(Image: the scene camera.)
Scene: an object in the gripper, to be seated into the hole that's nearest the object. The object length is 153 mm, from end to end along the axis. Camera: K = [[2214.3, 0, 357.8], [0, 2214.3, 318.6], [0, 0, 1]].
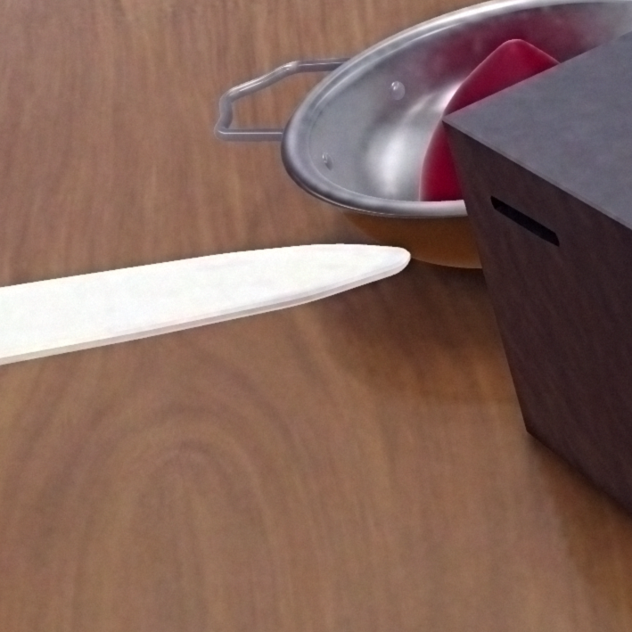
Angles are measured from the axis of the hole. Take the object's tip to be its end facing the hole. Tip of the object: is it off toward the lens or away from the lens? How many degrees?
Away from the lens, 8°
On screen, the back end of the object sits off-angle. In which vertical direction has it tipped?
Up
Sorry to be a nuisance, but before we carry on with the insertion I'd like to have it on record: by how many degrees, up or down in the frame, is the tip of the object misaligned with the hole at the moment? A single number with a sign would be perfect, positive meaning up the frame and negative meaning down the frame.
-14°
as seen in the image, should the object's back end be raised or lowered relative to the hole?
it should be lowered.
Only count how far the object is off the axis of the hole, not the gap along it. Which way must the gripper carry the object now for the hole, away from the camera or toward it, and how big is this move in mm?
Away from the camera, 15.5 mm.
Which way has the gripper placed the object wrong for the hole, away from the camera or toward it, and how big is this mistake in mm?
Toward the camera, 15.5 mm.
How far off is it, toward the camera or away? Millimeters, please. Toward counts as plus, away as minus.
+15.5 mm
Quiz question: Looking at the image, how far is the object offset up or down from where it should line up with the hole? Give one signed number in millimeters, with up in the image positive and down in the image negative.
+3.0 mm
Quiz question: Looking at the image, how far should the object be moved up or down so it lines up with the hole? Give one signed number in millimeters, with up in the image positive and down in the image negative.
-3.0 mm
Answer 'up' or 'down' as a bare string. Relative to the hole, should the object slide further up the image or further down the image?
down
